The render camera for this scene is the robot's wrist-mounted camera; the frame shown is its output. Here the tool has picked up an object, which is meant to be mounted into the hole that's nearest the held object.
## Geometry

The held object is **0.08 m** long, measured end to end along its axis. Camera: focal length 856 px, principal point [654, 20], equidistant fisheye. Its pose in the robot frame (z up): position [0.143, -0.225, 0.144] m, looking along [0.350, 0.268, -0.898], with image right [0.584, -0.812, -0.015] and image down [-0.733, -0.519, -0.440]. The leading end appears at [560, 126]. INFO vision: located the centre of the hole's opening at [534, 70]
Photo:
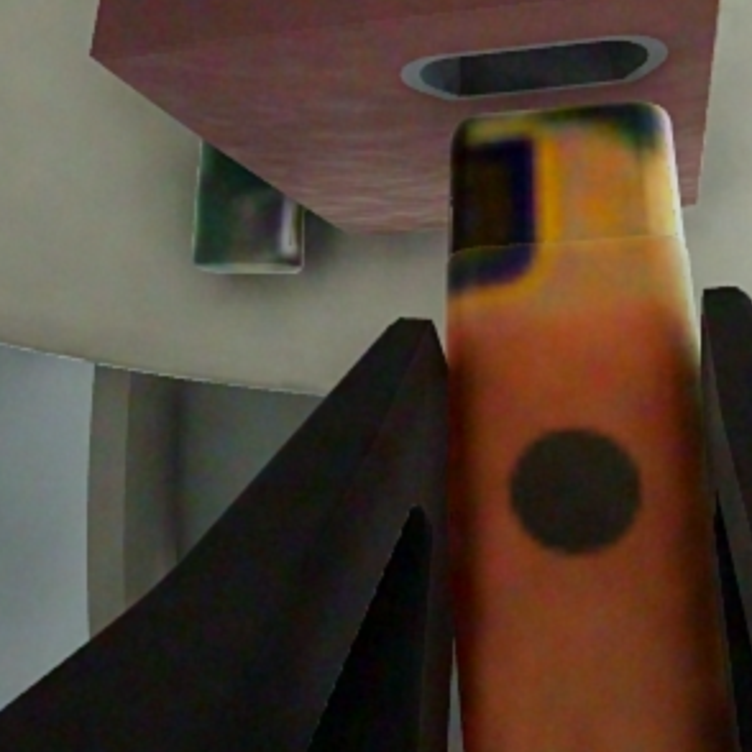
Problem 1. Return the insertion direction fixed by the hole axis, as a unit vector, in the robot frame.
[0.74, 0.67, 0.00]
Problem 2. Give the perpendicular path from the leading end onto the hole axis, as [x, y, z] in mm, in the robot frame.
[-1.3, 1.4, 2.6]
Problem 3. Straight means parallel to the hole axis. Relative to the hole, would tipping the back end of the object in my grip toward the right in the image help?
Yes
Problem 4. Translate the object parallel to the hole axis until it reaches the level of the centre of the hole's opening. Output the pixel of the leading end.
[556, 77]
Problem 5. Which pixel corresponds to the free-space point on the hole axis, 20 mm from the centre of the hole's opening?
[548, 265]
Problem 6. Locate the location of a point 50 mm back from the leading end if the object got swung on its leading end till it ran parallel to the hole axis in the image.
[611, 628]
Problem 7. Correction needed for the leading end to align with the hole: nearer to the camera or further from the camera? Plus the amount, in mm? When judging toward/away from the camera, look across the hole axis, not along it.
Nearer, 2.4 mm
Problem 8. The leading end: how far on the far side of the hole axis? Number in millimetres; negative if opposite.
+2.4
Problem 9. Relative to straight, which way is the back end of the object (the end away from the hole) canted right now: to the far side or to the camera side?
Camera side
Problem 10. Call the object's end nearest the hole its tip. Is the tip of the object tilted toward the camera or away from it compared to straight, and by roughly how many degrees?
Away from the camera, 9.3°
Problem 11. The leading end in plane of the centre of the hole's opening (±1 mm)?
No
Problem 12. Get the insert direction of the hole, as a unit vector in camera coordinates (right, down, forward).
[-0.11, -0.89, 0.44]
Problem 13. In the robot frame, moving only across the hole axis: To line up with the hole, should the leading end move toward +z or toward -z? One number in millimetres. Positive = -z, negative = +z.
-2.6
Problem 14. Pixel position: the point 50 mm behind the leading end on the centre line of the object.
[594, 645]
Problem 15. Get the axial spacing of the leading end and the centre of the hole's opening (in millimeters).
5.4 mm
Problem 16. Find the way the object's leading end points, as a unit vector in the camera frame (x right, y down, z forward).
[-0.09, -0.81, 0.58]
